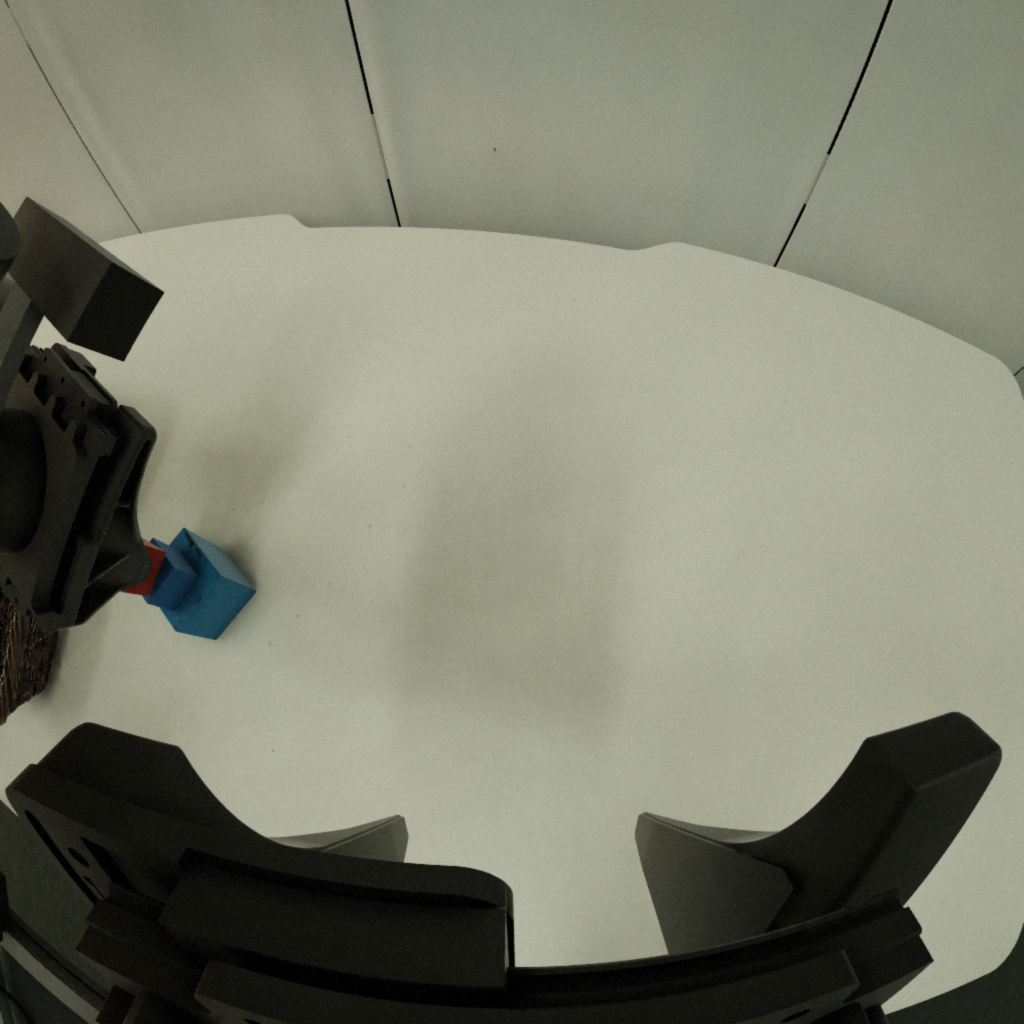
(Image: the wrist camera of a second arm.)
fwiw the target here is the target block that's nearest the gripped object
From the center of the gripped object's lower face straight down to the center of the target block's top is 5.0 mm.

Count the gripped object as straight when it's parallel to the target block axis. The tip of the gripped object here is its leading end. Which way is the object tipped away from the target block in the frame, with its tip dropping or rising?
rising
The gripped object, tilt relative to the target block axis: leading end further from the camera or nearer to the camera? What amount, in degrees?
Further, 9 degrees
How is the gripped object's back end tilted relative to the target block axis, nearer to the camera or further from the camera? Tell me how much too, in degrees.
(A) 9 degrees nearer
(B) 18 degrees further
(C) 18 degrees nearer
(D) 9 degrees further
A
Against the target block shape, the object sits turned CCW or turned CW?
CCW
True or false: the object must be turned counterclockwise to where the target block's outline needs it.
False
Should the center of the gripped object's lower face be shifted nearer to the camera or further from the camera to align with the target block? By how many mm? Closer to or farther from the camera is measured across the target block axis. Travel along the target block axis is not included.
Nearer, 3.1 mm
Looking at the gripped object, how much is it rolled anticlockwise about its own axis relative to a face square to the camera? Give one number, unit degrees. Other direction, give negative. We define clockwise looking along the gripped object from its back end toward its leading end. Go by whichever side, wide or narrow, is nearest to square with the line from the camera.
-14
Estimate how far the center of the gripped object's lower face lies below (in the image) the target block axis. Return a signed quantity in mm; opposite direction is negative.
-1.3
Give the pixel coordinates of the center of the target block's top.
[149, 569]
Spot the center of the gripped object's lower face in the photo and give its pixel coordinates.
[141, 564]
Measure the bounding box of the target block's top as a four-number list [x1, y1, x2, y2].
[126, 536, 174, 604]
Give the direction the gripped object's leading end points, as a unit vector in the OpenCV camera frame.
[-0.11, 0.23, 0.97]
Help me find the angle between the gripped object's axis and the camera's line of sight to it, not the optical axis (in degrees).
36 degrees
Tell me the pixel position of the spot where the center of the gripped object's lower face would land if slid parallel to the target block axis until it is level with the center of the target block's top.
[146, 566]
